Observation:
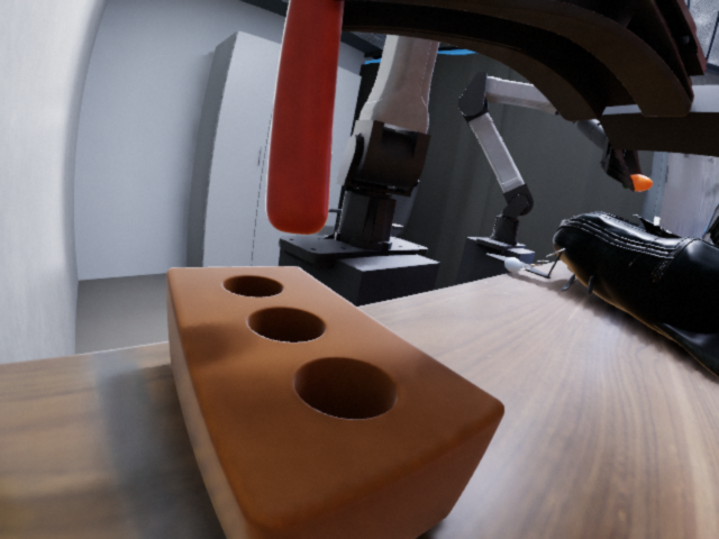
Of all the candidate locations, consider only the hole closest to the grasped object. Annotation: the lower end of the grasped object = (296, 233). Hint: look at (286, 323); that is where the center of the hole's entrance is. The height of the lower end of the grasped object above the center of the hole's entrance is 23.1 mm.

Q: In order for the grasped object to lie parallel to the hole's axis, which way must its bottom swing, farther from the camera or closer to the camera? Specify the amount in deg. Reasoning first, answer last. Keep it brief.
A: If it were straight, the grasped object would be seen about 79° from end-on
It's seen about 80° from end-on
Its top leans 80 - 79 = 1° farther from the camera, so its bottom points closer to the camera
So: 1° farther
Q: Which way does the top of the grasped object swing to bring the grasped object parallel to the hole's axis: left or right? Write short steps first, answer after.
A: Bottom at (296, 233)
50 mm back along its center line: (320, 28)
If it were straight, that would be at (333, 29)
The difference has a component of 13.1 px left
At about 4.25 px/mm, that's 13.1 / 4.25 = 3.1 mm
Its top leans asin(3.1 / 50) = 4° that way, so its bottom points right
So: Right
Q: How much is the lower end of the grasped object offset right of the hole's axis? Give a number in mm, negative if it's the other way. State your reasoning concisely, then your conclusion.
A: Bottom at (296, 233), hole at (286, 323)
Gap along the axis ≈ 23.1 mm
Pushed straight in, it lands at (286, 323)
Its miss has a component of 0.0 px left
Scale that way ≈ 3.92 px/mm
Offset = 0.0 / 3.92 = 0.0 mm
So: 0.0
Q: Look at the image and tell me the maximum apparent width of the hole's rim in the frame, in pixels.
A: 78
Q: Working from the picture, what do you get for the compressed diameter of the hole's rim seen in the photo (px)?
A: 35
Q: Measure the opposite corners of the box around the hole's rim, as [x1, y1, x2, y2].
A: [247, 306, 324, 342]
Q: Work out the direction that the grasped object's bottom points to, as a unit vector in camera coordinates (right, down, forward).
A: [-0.11, 0.96, 0.26]
